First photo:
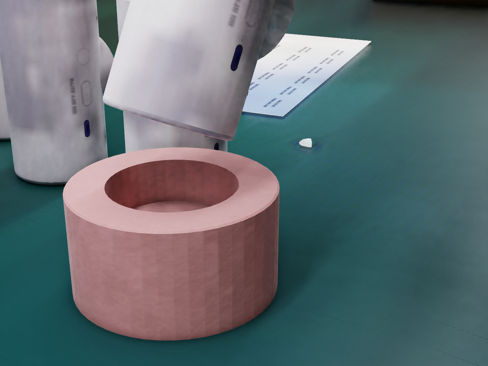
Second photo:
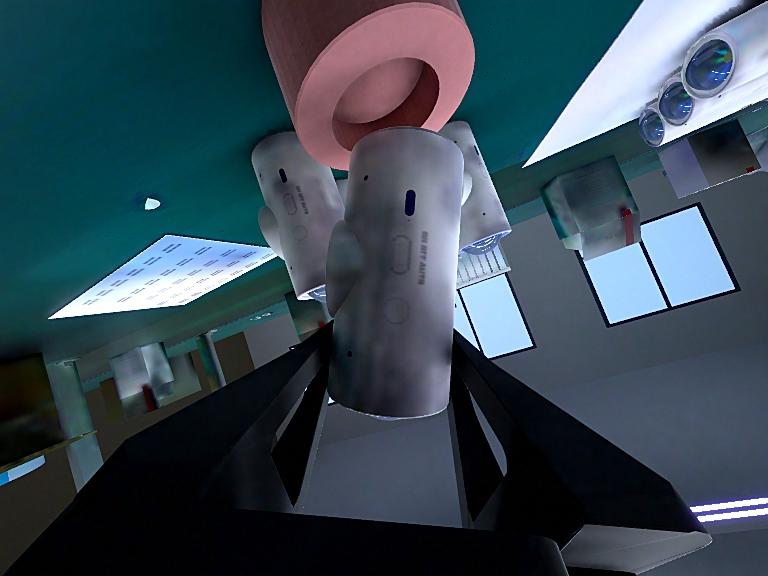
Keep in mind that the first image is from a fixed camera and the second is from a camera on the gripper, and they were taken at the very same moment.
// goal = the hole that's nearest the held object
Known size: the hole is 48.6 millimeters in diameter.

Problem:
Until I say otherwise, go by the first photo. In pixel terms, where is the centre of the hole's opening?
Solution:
(172, 183)

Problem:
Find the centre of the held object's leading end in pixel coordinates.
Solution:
(167, 122)

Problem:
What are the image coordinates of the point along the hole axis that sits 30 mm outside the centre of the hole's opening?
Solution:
(169, 104)

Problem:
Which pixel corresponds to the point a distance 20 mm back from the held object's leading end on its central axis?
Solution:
(184, 67)

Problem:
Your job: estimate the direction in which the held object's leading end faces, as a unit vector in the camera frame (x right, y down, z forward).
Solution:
[-0.29, 0.95, 0.08]

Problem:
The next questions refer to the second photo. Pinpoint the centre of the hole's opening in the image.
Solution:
(385, 115)

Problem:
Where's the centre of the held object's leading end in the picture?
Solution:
(406, 164)

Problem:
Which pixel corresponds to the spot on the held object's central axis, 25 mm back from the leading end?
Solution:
(401, 220)

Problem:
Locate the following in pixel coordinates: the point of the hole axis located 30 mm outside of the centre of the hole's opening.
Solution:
(409, 177)

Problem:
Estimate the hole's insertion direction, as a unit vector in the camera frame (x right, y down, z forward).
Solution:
[-0.34, -0.94, 0.07]

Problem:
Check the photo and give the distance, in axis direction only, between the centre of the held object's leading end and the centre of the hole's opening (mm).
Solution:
23.6

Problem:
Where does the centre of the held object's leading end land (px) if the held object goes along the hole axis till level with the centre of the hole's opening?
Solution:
(387, 115)

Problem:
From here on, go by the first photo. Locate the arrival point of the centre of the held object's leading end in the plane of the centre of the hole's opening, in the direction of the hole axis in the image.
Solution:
(170, 184)

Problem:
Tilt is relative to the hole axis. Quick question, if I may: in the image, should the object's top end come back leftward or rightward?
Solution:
It should come back 18° leftward.

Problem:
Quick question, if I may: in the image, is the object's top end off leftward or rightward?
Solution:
It is off 18° rightward.

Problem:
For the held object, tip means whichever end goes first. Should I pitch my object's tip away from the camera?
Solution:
Yes.

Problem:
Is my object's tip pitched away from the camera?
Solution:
No.

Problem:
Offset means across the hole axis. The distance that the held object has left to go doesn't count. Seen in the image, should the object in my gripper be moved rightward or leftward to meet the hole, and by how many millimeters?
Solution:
Rightward, 0.7 mm

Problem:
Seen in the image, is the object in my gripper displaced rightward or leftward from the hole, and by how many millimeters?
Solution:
Leftward, 0.7 mm
